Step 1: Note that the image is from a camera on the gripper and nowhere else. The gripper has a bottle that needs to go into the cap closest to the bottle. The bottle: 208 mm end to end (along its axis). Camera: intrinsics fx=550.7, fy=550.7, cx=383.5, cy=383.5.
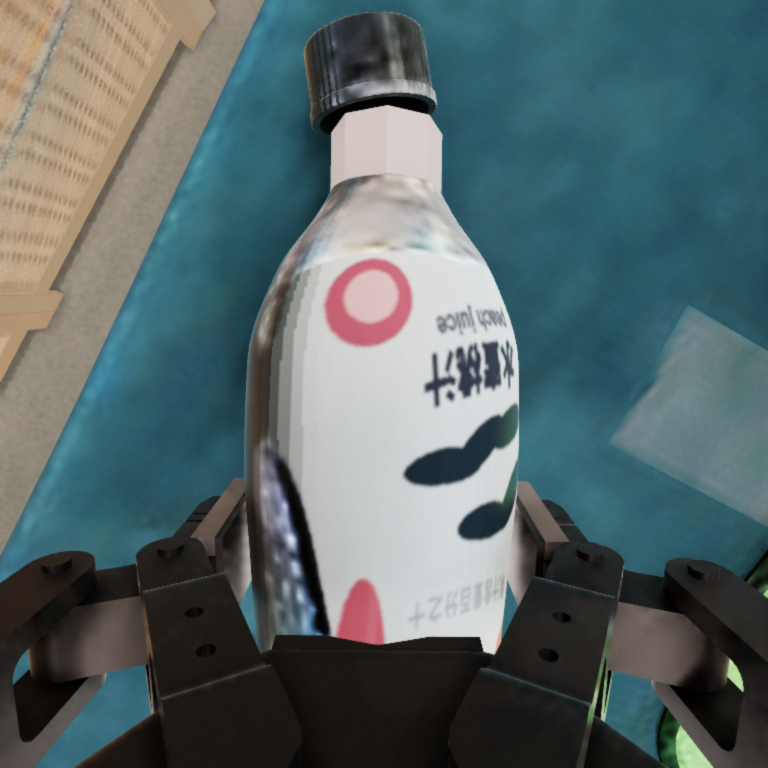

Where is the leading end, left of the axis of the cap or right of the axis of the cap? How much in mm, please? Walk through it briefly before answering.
Leading end at [386, 132], cap at [374, 118]
Gap along the axis ≈ 6.2 mm
Pushed straight in, it lands at [383, 107]
Its miss has a component of 10.1 px right
Scale that way ≈ 3.87 px/mm
Offset = 10.1 / 3.87 = 2.6 mm
So: 2.6 mm right

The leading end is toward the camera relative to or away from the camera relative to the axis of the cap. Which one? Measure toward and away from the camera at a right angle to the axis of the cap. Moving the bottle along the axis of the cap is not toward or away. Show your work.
Leading end at [386, 132], cap at [374, 118]
Gap along the axis ≈ 6.2 mm
Pushed straight in, it lands at [383, 107]
Its miss has a component of 9.0 px toward the camera
Scale that way ≈ 1.3 px/mm
Offset = 9.0 / 1.3 = 6.9 mm
So: toward

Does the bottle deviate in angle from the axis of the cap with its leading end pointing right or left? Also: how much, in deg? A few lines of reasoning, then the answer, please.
Leading end at [386, 132]
50 mm back along its center line: [384, 329]
If it were straight, that would be at [415, 328]
The difference has a component of 31.1 px left
At about 3.84 px/mm, that's 31.1 / 3.84 = 8.1 mm
Its back end leans asin(8.1 / 50) = 9° that way, so its leading end points right
So: 9° right

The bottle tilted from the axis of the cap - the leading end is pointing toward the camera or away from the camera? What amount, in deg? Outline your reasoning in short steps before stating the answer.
If it were straight, the bottle would be seen about 74° from end-on
It's seen about 66° from end-on
Its back end leans 74 - 66 = 8° toward the camera, so its leading end points away from the camera
So: 8° away
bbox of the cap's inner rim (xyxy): [319, 95, 429, 137]
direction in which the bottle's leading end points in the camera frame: [0.01, -1.00, 0.00]
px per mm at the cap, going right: 3.8
